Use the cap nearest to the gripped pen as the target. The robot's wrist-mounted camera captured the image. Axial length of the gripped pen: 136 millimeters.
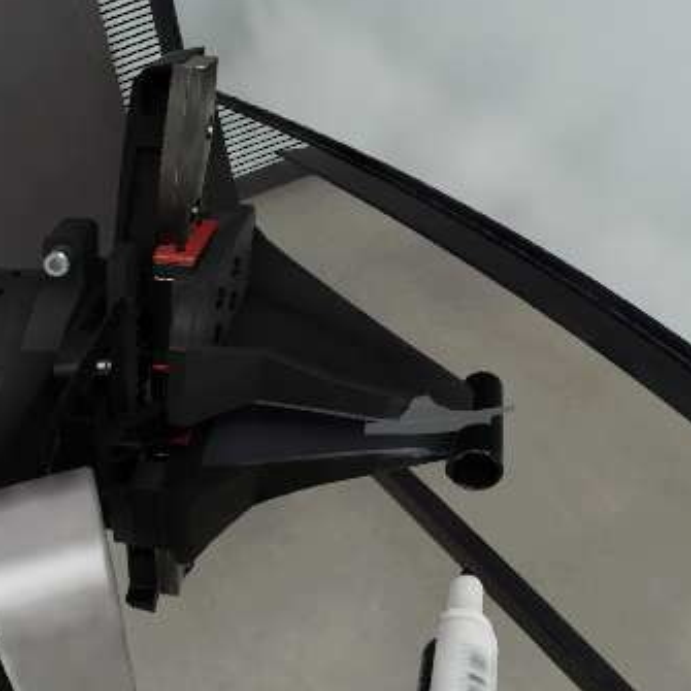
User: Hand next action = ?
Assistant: Swing the gripped pen's back end 14° away from the camera, pivoting on its leading end. Shift the gripped pen 1.6 mm towards the camera. Then slide it straight in.
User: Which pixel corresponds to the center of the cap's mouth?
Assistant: [475, 471]
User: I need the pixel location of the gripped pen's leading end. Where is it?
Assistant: [468, 567]
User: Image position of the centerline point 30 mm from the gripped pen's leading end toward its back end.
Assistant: [459, 654]
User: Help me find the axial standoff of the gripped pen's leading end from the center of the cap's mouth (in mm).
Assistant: 31.1 mm
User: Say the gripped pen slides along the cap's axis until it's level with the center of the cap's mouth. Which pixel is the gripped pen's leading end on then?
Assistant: [475, 476]
